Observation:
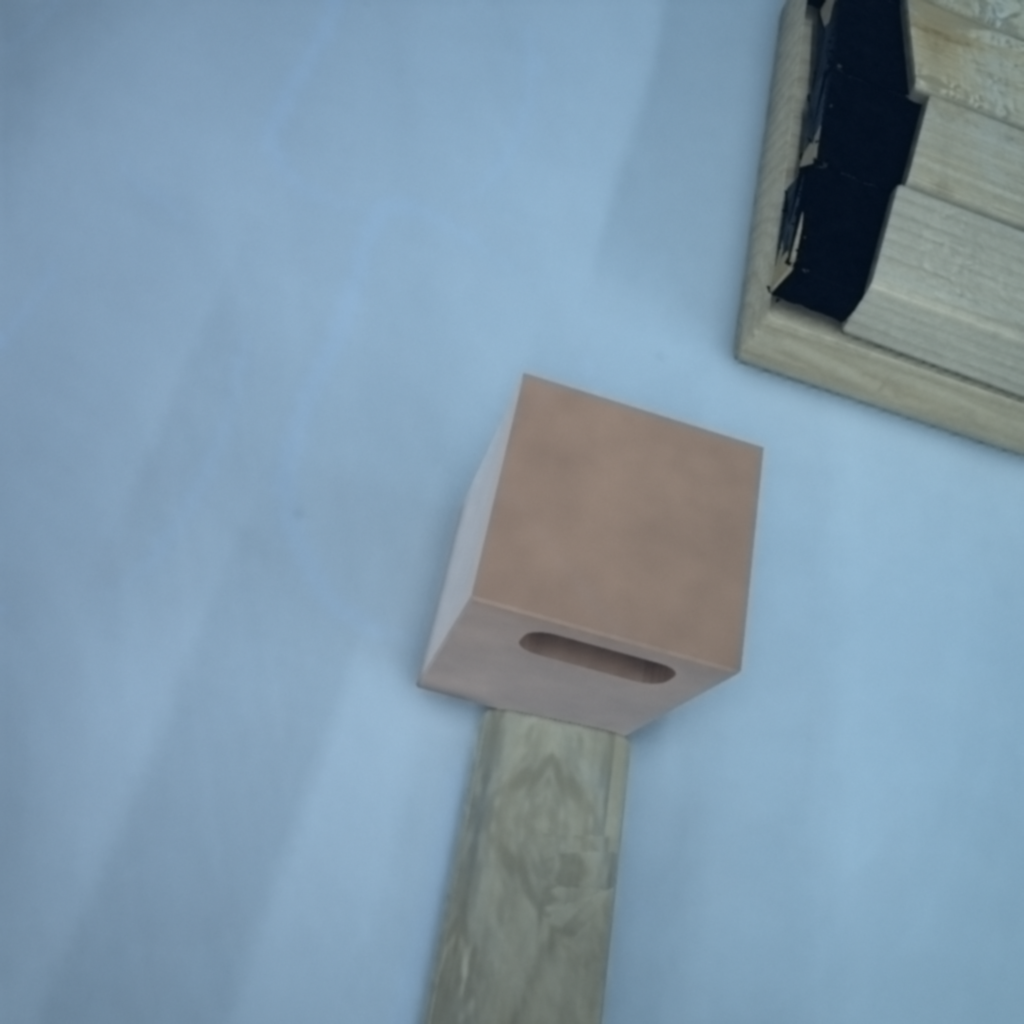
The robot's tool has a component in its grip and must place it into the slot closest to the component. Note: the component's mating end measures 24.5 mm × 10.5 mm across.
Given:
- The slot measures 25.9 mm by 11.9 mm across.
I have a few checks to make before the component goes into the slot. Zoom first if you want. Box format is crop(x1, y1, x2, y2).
crop(250, 444, 830, 1024)
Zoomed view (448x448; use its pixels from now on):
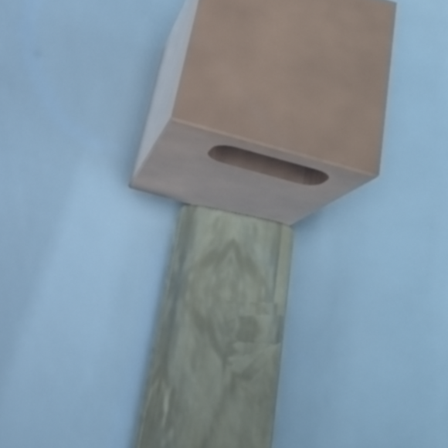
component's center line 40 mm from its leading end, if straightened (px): [198, 427]
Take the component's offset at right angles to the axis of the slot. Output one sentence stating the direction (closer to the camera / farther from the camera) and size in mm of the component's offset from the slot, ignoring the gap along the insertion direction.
The component is 3.3 mm farther from the camera.
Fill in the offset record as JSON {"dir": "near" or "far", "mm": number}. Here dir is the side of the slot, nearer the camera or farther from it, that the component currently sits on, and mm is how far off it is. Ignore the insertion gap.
{"dir": "far", "mm": 3.3}
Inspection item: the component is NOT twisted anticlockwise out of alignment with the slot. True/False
False
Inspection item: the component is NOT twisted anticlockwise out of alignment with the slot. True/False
False
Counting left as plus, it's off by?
4.6 mm
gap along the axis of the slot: 11.6 mm
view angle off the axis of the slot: 71.6°
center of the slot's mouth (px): [267, 165]
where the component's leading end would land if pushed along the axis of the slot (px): [246, 166]
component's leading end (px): [236, 219]
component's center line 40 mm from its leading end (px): [205, 428]
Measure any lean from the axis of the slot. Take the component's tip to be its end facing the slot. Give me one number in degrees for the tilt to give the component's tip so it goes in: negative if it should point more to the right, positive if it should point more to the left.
-1.9°
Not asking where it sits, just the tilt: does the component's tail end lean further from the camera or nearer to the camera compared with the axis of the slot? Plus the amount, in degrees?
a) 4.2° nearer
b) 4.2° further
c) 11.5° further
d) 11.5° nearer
a
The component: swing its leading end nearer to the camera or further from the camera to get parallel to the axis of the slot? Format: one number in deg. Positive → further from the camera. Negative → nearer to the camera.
-4.2
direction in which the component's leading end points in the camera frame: [0.17, -0.85, 0.50]
